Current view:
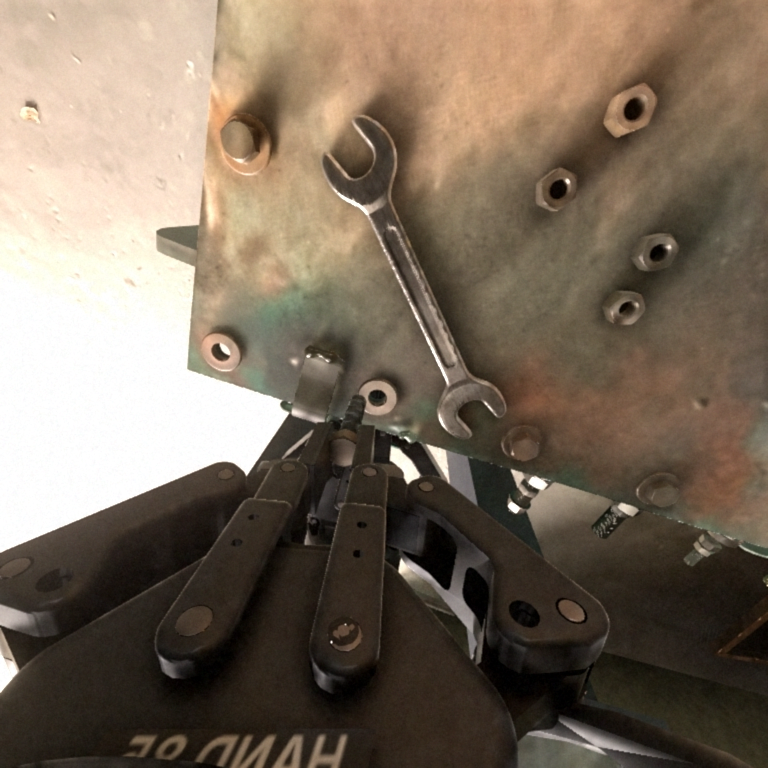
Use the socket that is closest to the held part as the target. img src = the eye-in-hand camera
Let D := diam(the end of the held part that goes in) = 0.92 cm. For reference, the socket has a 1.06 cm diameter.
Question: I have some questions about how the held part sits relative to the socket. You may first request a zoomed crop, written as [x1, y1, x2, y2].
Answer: [310, 350, 410, 450]
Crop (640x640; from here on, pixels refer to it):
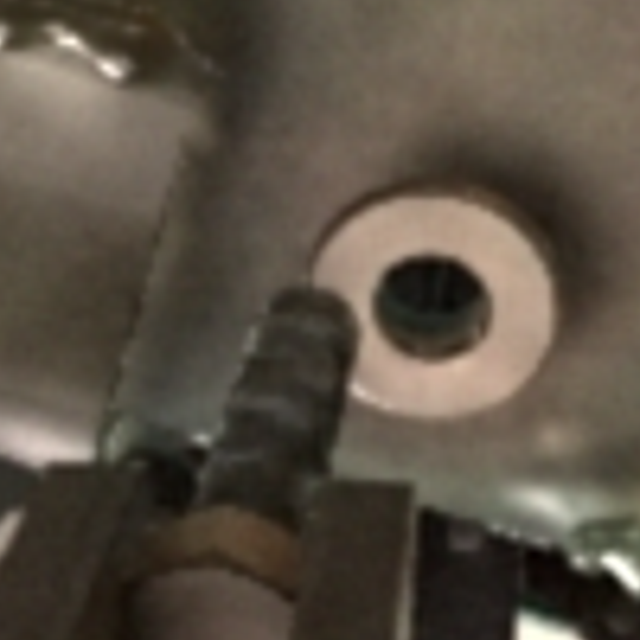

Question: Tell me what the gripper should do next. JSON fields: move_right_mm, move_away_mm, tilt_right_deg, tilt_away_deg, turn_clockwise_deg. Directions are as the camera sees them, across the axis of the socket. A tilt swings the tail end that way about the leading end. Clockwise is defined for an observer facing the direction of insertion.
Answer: {"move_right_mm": 9.8, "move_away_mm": 1.8, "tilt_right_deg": -1, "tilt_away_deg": -1, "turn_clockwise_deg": 0}

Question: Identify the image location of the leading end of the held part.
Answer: (310, 327)

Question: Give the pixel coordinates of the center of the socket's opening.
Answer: (432, 308)

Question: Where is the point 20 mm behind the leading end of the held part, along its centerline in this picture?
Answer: (273, 450)

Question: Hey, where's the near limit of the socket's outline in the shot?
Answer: (448, 254)

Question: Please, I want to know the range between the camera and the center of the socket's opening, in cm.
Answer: 20.8 cm

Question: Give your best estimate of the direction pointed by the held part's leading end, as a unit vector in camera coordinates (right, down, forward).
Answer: [0.08, -0.43, 0.90]

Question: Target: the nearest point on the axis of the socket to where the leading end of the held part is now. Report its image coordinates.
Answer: (415, 377)

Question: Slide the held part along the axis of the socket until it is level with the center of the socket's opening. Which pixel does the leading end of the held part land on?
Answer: (332, 260)

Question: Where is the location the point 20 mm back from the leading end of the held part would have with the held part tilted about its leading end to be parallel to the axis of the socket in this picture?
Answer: (270, 445)

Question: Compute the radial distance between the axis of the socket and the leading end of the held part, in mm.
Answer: 9.9
